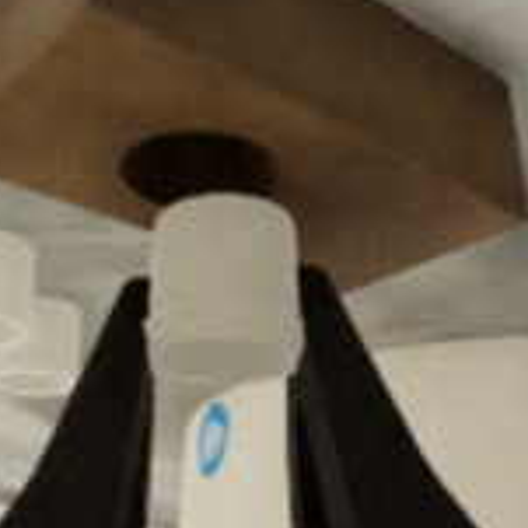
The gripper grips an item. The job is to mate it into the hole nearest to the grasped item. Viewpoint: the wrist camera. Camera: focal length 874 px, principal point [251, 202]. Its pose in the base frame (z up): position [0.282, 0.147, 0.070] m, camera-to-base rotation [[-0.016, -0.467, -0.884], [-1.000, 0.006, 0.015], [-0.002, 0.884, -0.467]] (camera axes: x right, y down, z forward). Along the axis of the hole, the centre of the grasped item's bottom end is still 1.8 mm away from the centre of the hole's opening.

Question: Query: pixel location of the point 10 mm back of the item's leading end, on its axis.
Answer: [224, 302]
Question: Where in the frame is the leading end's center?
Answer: [225, 224]
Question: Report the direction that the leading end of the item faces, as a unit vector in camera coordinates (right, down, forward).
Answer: [-0.01, -0.88, 0.47]
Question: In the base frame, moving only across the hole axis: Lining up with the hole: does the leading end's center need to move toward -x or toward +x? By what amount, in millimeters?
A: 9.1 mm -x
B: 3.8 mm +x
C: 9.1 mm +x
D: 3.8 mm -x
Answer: C
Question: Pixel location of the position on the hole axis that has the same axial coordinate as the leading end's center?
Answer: [200, 188]
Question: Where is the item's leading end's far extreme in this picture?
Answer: [223, 253]
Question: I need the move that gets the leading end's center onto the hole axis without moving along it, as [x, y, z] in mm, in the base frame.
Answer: [9.1, 2.3, 0.0]
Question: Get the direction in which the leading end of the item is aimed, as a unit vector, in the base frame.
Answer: [0.00, 0.01, -1.00]
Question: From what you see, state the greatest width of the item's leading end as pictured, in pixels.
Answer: 139
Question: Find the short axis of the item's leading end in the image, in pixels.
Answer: 62
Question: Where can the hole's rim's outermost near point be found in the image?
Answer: [200, 130]
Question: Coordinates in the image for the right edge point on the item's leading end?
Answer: [295, 225]
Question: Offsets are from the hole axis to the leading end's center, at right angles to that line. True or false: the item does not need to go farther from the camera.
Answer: True
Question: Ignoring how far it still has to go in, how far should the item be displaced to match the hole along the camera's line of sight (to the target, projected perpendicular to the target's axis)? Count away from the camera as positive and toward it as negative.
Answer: -8.9 mm
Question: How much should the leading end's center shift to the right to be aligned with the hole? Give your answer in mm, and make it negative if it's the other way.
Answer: -2.9
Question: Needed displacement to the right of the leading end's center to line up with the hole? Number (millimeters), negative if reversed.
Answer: -2.9
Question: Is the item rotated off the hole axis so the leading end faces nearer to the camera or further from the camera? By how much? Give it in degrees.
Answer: 0°
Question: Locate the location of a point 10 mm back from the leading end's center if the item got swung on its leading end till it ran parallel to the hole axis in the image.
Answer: [223, 302]
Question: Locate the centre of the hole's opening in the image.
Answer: [201, 174]
